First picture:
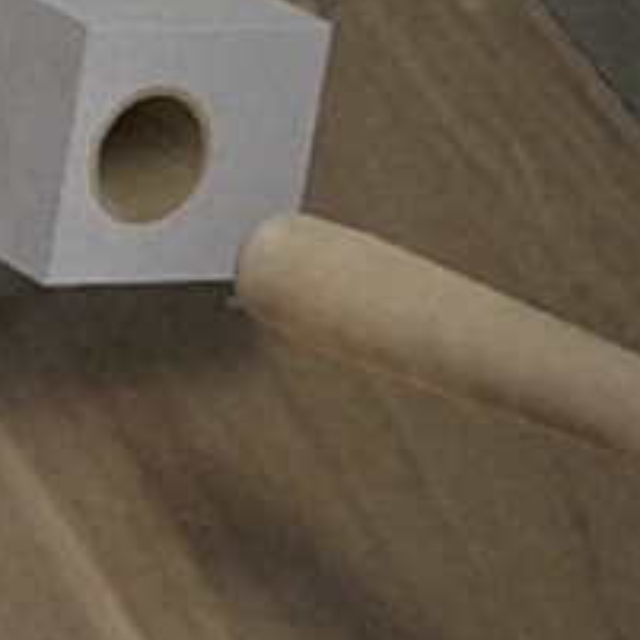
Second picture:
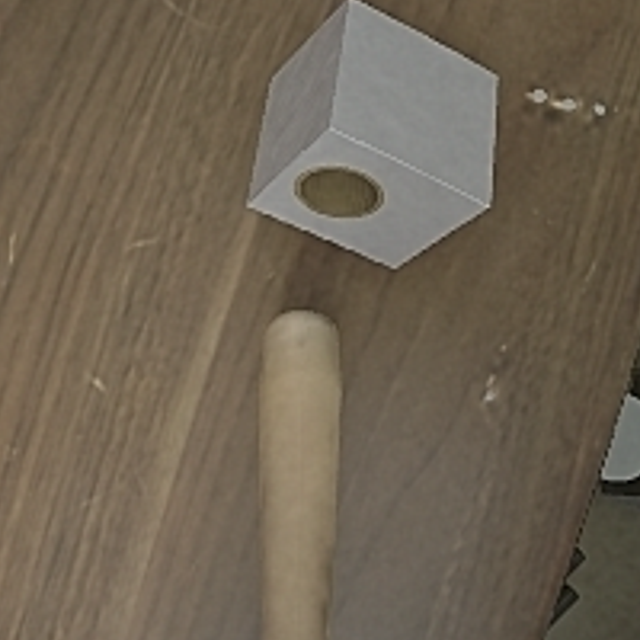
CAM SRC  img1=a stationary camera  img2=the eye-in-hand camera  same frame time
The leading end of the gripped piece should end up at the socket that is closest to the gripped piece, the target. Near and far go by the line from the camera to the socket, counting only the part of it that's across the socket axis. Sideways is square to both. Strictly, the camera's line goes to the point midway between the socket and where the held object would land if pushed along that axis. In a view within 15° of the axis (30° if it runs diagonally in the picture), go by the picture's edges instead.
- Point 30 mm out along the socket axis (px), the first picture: (273, 223)
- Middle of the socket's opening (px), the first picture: (150, 155)
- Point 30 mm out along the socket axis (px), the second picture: (322, 307)
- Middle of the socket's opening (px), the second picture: (338, 192)
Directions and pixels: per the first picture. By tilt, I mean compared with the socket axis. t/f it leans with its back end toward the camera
false
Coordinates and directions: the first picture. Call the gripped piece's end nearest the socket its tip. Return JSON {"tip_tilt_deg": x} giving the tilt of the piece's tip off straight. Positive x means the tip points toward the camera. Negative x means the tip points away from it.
{"tip_tilt_deg": 5}
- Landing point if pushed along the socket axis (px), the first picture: (132, 186)
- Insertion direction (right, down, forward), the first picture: [-0.52, -0.32, 0.79]
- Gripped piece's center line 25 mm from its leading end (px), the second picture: (299, 430)
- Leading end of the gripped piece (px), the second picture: (301, 321)
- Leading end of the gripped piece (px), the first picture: (265, 260)
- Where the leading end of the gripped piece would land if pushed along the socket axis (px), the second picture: (320, 198)
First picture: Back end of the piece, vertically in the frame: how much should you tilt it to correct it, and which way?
5°, down
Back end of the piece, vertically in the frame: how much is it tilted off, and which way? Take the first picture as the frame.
5°, up
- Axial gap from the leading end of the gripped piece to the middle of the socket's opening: 32.4 mm
